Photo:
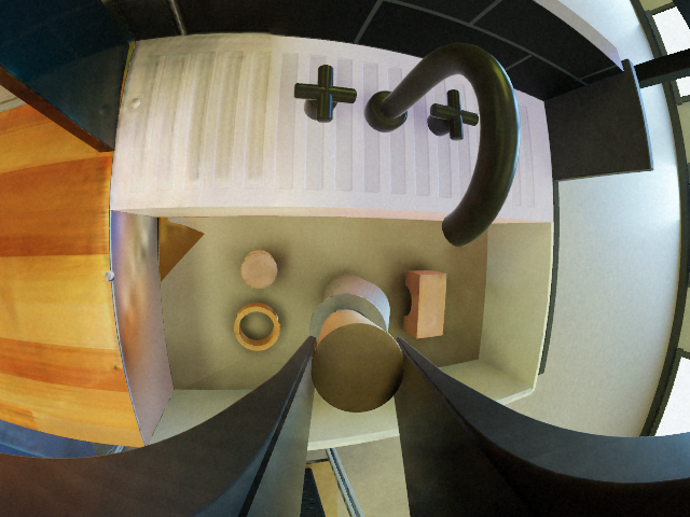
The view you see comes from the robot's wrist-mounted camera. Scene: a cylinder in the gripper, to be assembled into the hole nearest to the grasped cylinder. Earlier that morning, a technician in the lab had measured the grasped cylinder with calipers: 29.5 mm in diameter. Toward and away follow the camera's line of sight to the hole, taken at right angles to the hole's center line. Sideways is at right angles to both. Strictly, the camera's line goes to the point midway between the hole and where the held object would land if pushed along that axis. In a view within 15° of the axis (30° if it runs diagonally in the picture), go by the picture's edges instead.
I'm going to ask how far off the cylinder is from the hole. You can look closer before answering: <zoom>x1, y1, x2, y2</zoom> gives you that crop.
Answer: <zoom>210, 260, 400, 450</zoom>
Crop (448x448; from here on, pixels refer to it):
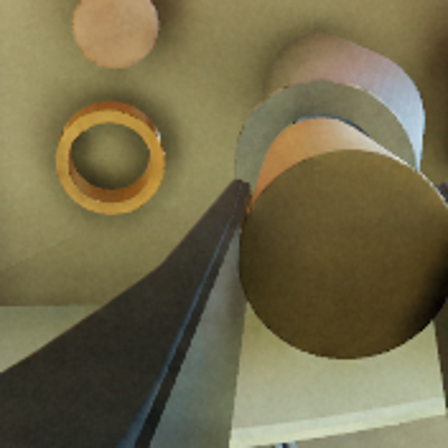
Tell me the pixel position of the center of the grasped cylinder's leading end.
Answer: (320, 175)
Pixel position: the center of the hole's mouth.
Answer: (324, 170)
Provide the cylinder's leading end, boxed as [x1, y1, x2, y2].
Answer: [262, 118, 378, 231]
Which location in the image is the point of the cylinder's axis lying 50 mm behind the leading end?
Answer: (331, 208)
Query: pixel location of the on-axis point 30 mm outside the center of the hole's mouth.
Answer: (302, 211)
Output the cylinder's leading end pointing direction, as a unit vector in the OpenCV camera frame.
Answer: [-0.04, 0.12, 0.99]
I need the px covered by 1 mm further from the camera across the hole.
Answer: 3.6
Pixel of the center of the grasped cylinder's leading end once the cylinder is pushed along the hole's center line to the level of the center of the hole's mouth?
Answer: (323, 170)
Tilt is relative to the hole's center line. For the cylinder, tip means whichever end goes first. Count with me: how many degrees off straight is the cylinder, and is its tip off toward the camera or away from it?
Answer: 15 degrees, away from the camera.
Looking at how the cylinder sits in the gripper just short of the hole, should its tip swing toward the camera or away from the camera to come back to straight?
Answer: Its tip should swing 15° toward the camera.
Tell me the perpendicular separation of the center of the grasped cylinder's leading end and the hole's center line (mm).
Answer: 0.3 mm
